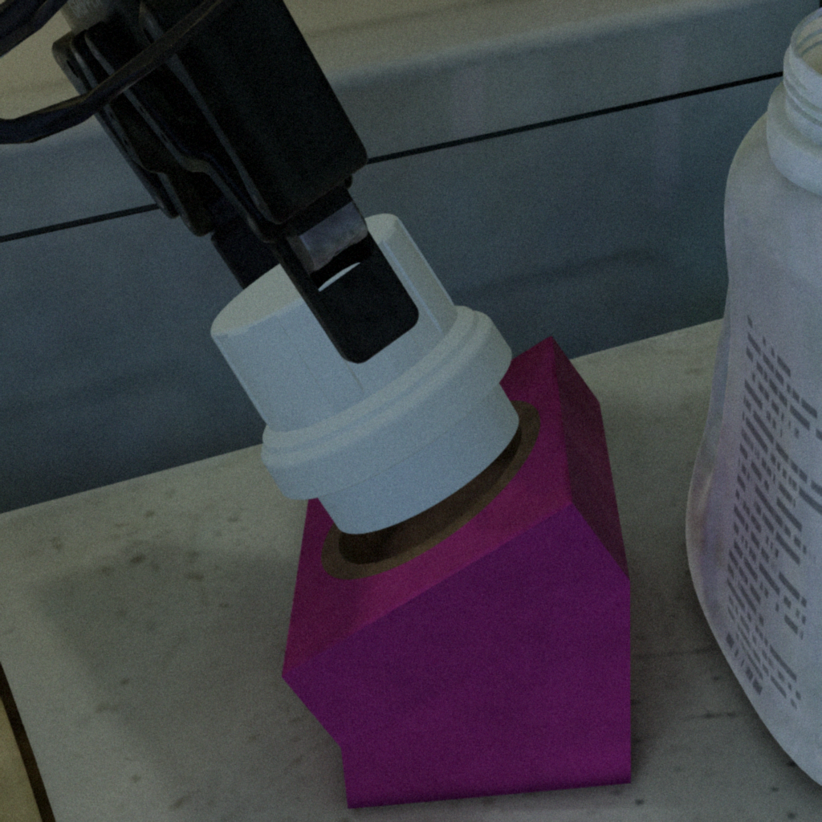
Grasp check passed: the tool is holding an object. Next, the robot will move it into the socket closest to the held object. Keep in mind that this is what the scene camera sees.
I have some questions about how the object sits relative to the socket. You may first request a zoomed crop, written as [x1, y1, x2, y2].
[300, 240, 700, 640]
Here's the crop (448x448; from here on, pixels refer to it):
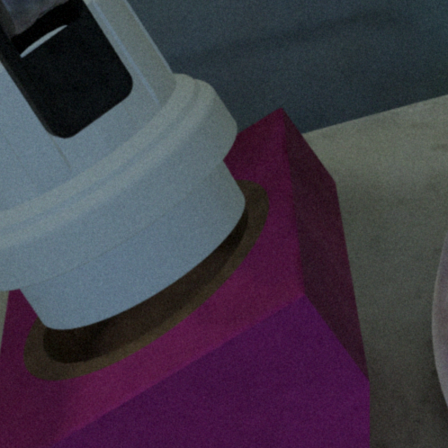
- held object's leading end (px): [142, 257]
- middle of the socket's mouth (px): [144, 277]
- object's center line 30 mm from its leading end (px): [78, 156]
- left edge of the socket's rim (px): [45, 352]
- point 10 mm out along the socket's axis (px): [120, 246]
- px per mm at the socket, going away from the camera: 1.5
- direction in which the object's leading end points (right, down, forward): [0.51, 0.81, 0.28]
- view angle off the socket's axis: 69°
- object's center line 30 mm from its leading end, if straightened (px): [70, 164]
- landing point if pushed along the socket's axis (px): [150, 268]

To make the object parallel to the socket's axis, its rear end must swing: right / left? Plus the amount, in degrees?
left, 5°

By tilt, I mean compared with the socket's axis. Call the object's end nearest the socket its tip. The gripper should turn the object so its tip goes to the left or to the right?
So the tip goes to the right.

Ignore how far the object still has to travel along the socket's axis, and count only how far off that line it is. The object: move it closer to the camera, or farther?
Closer

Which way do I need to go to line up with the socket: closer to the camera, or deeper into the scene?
Closer to the camera.

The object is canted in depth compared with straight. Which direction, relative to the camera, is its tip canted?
Toward the camera
